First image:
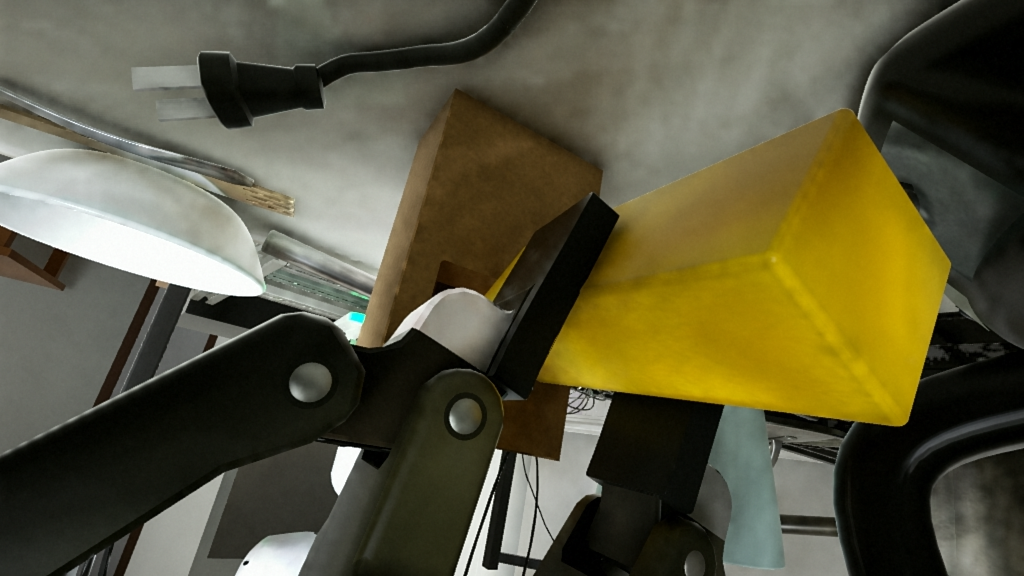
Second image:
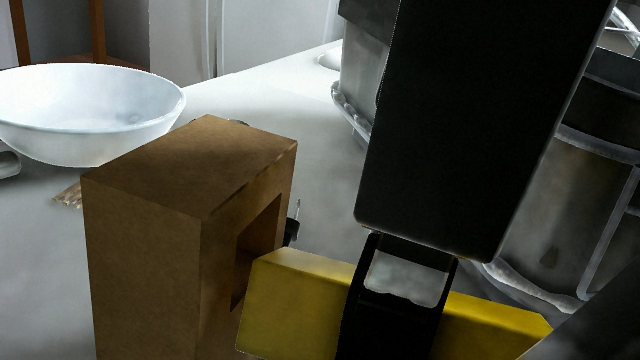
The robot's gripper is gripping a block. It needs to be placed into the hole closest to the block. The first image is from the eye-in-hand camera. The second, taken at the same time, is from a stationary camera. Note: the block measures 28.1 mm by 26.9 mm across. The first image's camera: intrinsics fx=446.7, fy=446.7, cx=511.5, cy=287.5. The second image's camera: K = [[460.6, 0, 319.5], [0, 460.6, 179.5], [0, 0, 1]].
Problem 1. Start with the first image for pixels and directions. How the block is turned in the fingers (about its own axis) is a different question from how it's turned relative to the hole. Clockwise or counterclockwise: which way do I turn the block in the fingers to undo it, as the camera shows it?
counterclockwise

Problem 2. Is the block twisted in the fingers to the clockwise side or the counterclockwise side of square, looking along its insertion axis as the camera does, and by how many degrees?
the clockwise side, 6 degrees

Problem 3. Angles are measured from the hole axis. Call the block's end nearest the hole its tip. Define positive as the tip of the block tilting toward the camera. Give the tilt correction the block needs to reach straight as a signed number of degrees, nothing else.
4

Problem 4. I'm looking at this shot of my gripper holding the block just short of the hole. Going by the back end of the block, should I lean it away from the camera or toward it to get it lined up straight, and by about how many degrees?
Away from the camera, 4°

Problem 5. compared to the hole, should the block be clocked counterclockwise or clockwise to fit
counterclockwise

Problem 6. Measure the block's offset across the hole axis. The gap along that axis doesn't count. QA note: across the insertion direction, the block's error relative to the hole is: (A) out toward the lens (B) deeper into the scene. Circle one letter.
B

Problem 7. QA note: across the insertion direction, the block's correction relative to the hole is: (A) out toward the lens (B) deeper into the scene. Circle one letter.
A

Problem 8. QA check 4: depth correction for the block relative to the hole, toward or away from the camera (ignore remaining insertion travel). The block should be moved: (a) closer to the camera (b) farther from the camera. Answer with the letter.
a

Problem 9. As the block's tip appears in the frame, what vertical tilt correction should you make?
Tip tilted down
